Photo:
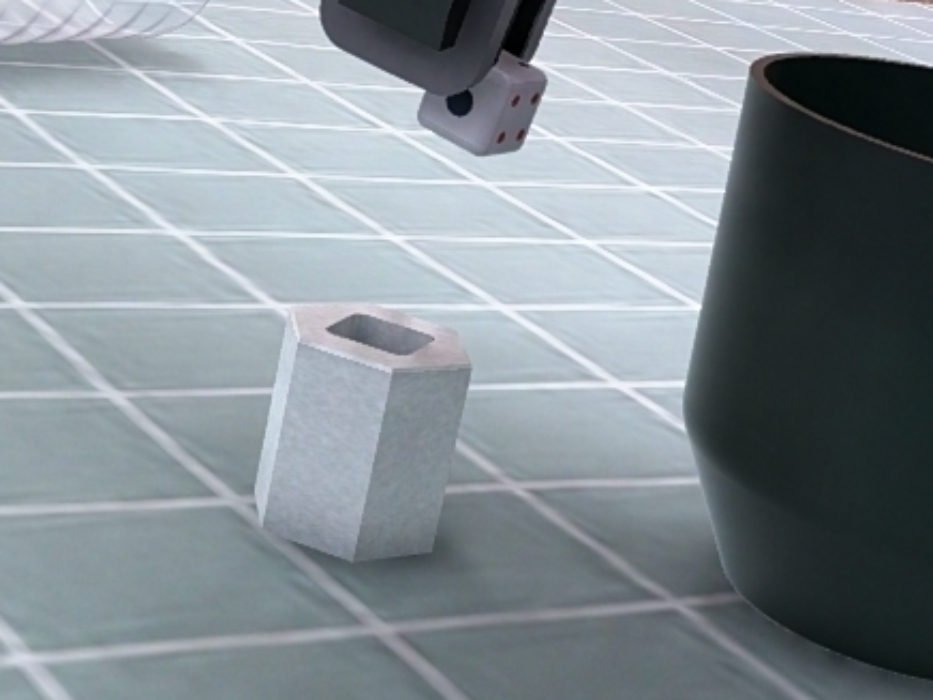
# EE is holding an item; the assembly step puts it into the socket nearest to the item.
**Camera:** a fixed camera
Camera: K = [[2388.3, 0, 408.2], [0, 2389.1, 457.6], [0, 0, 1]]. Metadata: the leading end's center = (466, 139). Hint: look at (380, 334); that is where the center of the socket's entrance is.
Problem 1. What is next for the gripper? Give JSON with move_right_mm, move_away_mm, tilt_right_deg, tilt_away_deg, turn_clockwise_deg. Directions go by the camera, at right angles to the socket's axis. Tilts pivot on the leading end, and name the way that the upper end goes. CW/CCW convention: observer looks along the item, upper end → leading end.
{"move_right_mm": -5.7, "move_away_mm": 3.1, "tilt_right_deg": -9, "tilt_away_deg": 3, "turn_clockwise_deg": -10}

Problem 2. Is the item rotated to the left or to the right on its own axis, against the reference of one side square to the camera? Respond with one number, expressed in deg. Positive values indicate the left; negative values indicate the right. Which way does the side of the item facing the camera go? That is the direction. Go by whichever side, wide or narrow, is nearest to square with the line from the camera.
+26

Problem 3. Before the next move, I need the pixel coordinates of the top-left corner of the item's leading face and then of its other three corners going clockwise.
(408, 122), (453, 117), (523, 155), (479, 162)

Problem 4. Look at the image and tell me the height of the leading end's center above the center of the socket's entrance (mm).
29

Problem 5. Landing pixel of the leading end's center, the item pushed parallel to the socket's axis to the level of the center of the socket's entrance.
(421, 349)

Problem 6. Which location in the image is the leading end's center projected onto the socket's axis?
(423, 124)

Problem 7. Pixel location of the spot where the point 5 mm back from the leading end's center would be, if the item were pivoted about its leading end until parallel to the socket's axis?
(474, 101)
